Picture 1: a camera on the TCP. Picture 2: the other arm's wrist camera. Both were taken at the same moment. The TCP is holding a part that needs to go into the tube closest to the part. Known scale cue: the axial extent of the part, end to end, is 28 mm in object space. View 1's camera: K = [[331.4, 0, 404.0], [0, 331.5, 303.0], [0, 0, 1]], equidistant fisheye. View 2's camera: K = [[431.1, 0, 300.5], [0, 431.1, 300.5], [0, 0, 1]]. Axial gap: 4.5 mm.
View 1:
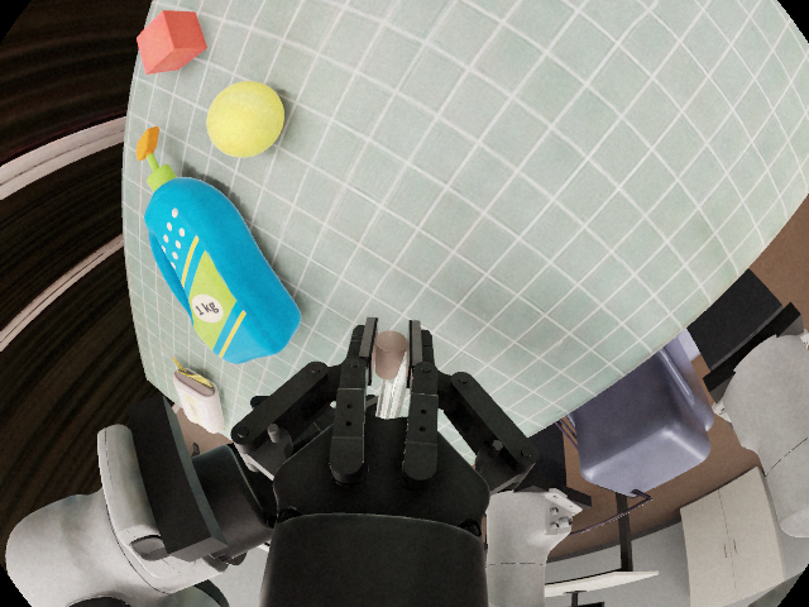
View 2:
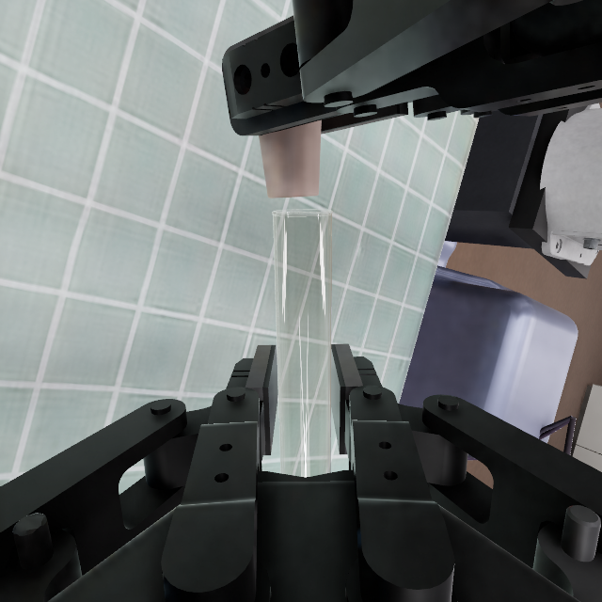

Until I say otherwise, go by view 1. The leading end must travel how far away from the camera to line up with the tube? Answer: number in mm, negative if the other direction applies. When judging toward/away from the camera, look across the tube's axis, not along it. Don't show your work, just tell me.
+3.2
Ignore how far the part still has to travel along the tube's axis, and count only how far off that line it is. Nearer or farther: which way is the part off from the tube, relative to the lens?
Nearer
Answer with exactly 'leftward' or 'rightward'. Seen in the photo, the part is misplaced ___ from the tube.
leftward
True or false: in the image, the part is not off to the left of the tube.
False
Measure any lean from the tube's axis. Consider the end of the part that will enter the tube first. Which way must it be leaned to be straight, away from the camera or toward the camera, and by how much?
Away from the camera, 3°
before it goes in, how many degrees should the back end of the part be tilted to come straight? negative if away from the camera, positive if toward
+3°
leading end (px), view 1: [386, 371]
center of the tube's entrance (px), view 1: [396, 373]
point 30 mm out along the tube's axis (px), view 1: [403, 343]
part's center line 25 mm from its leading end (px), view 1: [391, 343]
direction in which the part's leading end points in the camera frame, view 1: [-0.14, 0.80, 0.58]
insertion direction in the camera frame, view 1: [-0.15, 0.77, 0.62]
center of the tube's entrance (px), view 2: [302, 210]
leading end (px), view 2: [293, 197]
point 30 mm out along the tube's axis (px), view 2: [301, 109]
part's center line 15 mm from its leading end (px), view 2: [290, 144]
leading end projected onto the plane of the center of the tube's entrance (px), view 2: [293, 212]
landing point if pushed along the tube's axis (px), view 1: [386, 375]
